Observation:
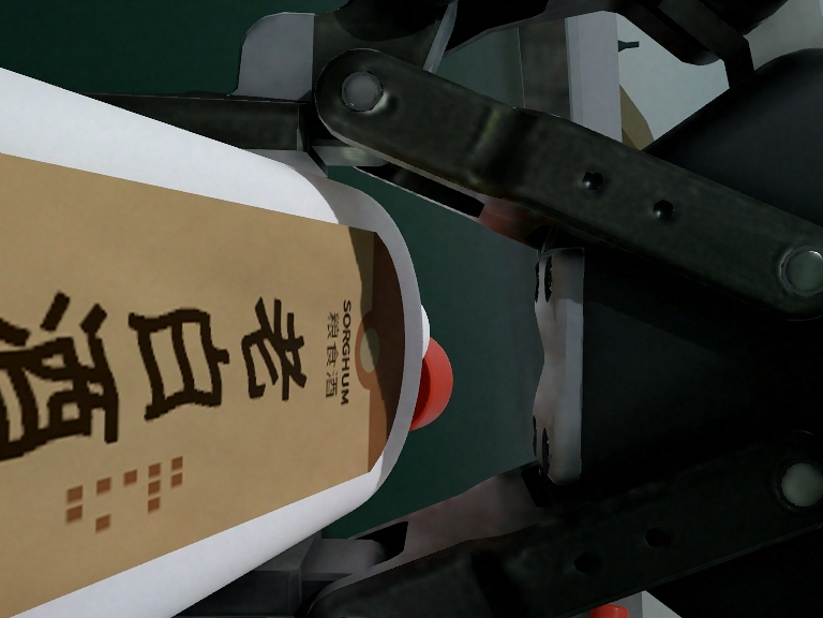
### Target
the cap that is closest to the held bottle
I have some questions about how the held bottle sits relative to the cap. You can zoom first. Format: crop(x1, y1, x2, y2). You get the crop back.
crop(150, 140, 530, 520)
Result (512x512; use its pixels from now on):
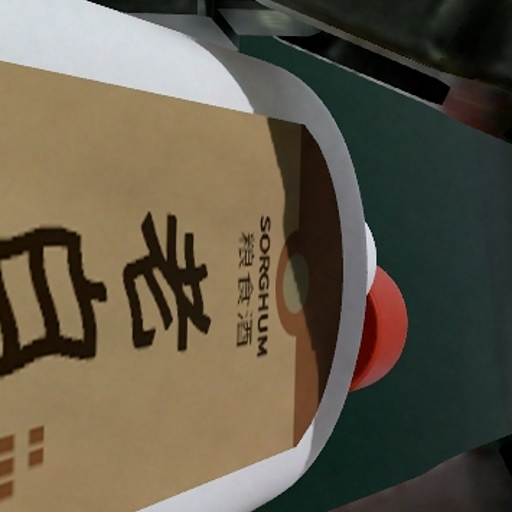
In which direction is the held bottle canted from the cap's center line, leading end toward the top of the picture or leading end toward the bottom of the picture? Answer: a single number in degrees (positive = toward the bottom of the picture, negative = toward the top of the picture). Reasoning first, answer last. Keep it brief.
Leading end at (318, 258)
50 mm back along its center line: (188, 269)
If it were straight, that would be at (177, 261)
The difference has a component of 9.5 px toward the bottom of the picture
At about 6.97 px/mm, that's 9.5 / 6.97 = 1.4 mm
Its rear end leans asin(1.4 / 50) = 2° that way, so its leading end points toward the top of the picture
Final answer: -2
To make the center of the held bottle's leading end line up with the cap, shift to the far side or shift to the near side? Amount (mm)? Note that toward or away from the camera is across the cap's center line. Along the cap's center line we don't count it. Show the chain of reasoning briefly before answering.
Leading end at (318, 258), cap at (312, 327)
Gap along the axis ≈ 10.4 mm
Pushed straight in, it lands at (339, 258)
Its miss has a component of 33.6 px to the near side
Scale that way ≈ 4.64 px/mm
Offset = 33.6 / 4.64 = 7.2 mm
Final answer: Far side, 7.2 mm
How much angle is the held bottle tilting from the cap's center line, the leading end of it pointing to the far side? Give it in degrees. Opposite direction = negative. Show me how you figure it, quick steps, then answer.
Leading end at (318, 258)
50 mm back along its center line: (188, 269)
If it were straight, that would be at (177, 261)
The difference has a component of 10.3 px to the near side
At about 6.05 px/mm, that's 10.3 / 6.05 = 1.7 mm
Its rear end leans asin(1.7 / 50) = 2° that way, so its leading end points to the far side
Final answer: 2
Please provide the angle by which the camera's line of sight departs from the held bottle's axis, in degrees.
22°
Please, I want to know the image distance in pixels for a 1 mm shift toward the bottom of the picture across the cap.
5.1
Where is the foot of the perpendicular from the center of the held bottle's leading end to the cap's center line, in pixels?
(289, 330)
